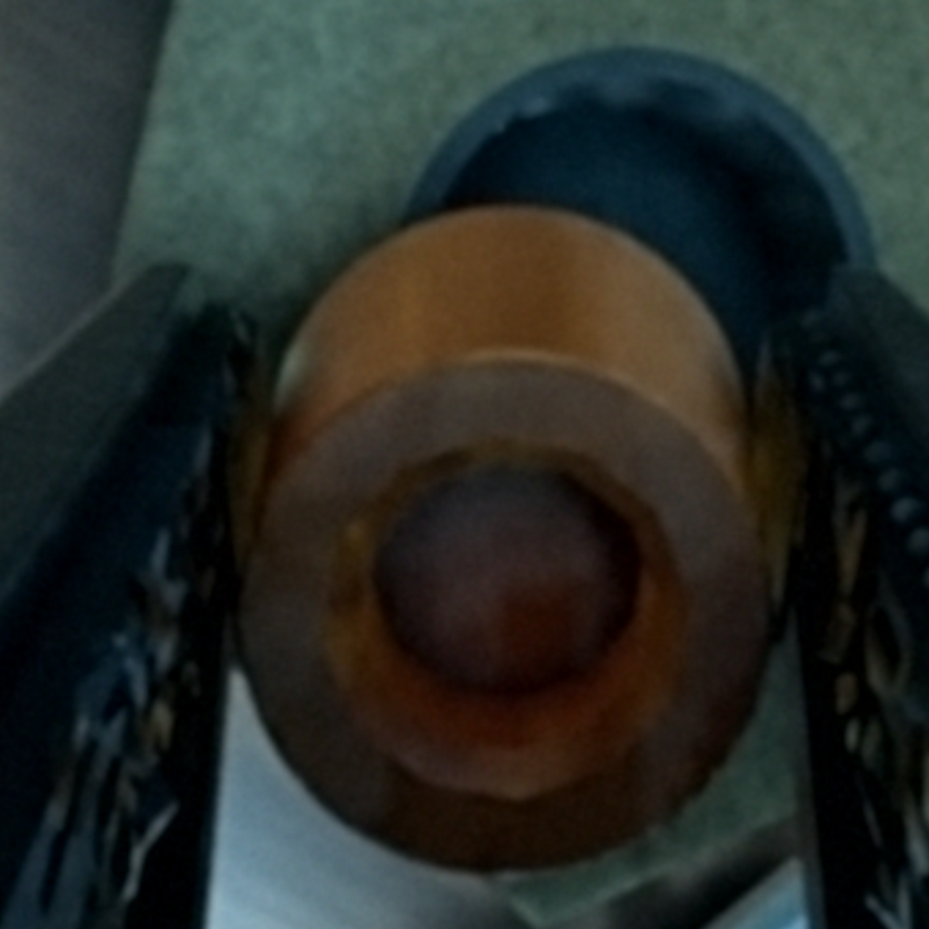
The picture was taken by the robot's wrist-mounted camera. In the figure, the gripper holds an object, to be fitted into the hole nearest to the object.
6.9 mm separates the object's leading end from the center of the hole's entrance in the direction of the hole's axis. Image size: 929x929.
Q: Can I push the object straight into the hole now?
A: No. Tilt the object's tail end 10° right and 13° up in the image, pivoting on its leading end. Move the object 10 mm right and 9 mm up in the image. Then slide it straight in.
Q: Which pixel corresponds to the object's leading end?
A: x=510, y=442
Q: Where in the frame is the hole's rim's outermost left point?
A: x=419, y=295
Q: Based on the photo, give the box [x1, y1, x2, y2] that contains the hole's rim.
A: [421, 77, 854, 528]
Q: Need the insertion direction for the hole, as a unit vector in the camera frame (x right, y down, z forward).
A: [-0.20, 0.18, 0.96]
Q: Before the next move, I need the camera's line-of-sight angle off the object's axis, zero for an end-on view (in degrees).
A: 16°
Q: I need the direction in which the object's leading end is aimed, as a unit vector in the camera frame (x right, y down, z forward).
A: [-0.03, -0.04, 1.00]
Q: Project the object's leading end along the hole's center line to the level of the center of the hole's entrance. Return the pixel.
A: x=493, y=436
